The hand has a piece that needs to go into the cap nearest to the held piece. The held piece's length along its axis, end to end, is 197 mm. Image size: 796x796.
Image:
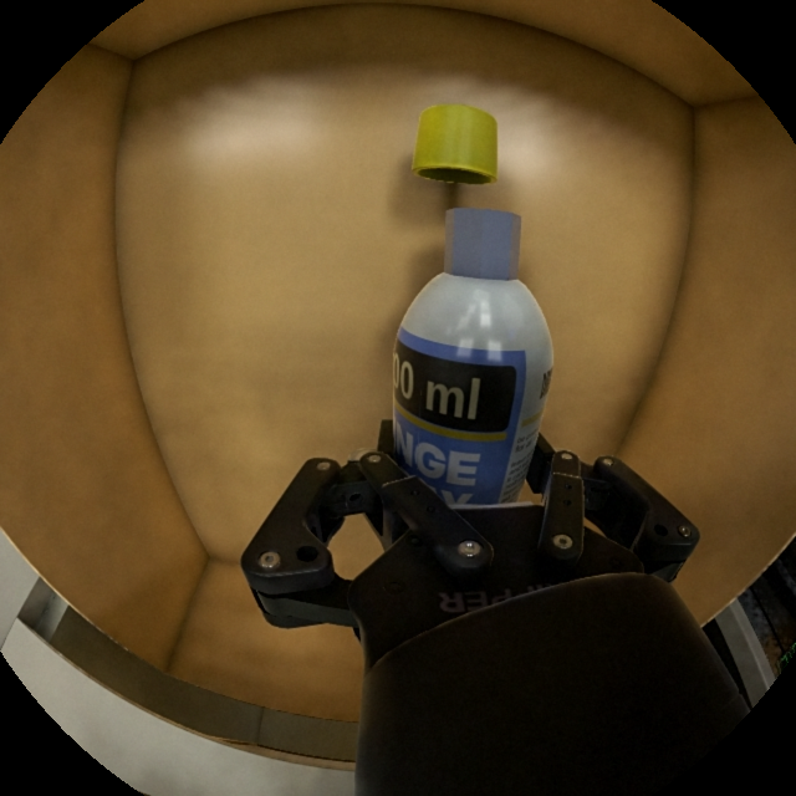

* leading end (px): (483, 212)
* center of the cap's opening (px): (454, 176)
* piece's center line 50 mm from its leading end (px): (475, 338)
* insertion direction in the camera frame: [0.07, -0.87, -0.48]
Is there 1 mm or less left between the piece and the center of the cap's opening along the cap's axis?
no
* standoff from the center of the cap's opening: 14.5 mm
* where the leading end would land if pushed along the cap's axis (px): (487, 176)
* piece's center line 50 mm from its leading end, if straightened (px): (467, 337)
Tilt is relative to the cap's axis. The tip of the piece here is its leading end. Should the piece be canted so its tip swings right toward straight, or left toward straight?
Right
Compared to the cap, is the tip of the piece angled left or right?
Left.
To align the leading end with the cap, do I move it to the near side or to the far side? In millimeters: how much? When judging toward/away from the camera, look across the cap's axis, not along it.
Can't tell exactly from this view: somewhere between 2.0 mm to the far side and 13.0 mm to the far side. I'd look again from closer, or from another side.
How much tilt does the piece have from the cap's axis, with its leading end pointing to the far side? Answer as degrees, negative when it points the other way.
1
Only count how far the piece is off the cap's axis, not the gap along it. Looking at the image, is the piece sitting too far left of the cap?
No
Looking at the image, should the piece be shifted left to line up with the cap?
Yes
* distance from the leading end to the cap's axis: 14.6 mm
